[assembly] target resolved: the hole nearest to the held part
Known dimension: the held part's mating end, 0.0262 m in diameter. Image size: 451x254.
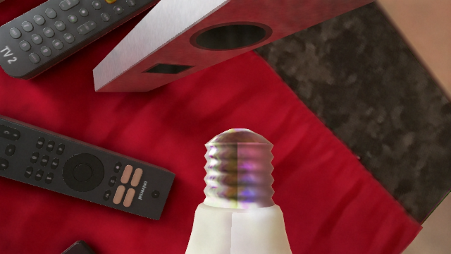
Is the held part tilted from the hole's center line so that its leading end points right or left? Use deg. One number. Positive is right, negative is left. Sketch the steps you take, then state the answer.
Leading end at [239, 130]
30 mm back along its center line: [238, 210]
If it were straight, that would be at [246, 206]
The difference has a component of 7.8 px left
At about 2.63 px/mm, that's 7.8 / 2.63 = 3.0 mm
Its tail end leans asin(3.0 / 30) = 6° that way, so its leading end points right
=> 6
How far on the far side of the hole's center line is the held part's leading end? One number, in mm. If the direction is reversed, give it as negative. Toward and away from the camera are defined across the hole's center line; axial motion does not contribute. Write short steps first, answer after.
Leading end at [239, 130], hole at [230, 38]
Gap along the axis ≈ 37.0 mm
Pushed straight in, it lands at [229, 34]
Its miss has a component of 4.2 px toward the camera
Scale that way ≈ 0.85 px/mm
Offset = 4.2 / 0.85 = 4.9 mm
=> -4.9
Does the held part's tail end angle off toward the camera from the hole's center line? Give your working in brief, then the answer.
If it were straight, the held part would be seen about 92° from end-on
It's seen about 82° from end-on
Its tail end leans 92 - 82 = 10° toward the camera, so its leading end points away from the camera
=> Yes
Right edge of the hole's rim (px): [265, 34]
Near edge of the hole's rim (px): [229, 25]
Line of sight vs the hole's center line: 72 degrees
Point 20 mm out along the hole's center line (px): [235, 87]
